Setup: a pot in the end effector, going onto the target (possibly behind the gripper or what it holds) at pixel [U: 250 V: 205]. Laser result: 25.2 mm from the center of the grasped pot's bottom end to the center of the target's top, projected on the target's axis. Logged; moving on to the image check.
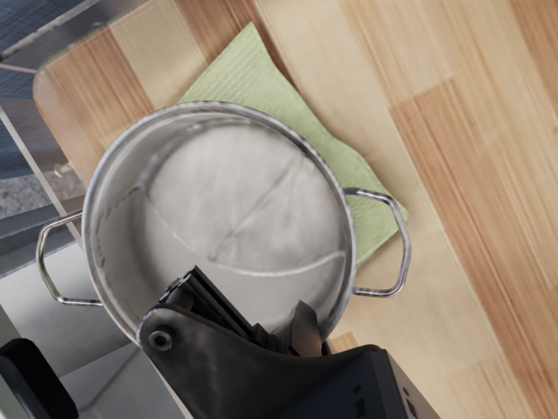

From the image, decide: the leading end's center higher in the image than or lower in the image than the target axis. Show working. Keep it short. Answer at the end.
Leading end at [237, 229], target at [250, 205]
Gap along the axis ≈ 25.2 mm
Pushed straight on, it lands at [247, 217]
Its miss has a component of 12.0 px toward the bottom of the picture
Scale that way ≈ 2.22 px/mm
Offset = 12.0 / 2.22 = 5.4 mm
Final answer: Lower
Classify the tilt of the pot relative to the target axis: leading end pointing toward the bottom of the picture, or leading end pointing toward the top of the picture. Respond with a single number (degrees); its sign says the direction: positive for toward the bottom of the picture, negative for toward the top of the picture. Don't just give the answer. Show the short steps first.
Leading end at [237, 229]
20 mm back along its center line: [220, 242]
If it were straight, that would be at [227, 241]
The difference has a component of 1.1 px toward the bottom of the picture
At about 2.74 px/mm, that's 1.1 / 2.74 = 0.4 mm
Its back end leans asin(0.4 / 20) = 1° that way, so its leading end points toward the top of the picture
Final answer: -1
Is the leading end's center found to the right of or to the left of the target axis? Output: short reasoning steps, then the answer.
Leading end at [237, 229], target at [250, 205]
Gap along the axis ≈ 25.2 mm
Pushed straight on, it lands at [247, 217]
Its miss has a component of 2.4 px to the left
Scale that way ≈ 2.23 px/mm
Offset = 2.4 / 2.23 = 1.1 mm
Final answer: Left
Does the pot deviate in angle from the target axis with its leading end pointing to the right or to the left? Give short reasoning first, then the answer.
Leading end at [237, 229]
20 mm back along its center line: [220, 242]
If it were straight, that would be at [227, 241]
The difference has a component of 6.7 px to the left
At about 2.78 px/mm, that's 6.7 / 2.78 = 2.4 mm
Its back end leans asin(2.4 / 20) = 7° that way, so its leading end points to the right
Final answer: Right
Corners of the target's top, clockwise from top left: [249, 20], [425, 213], [248, 365], [81, 198]
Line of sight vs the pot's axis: 22°
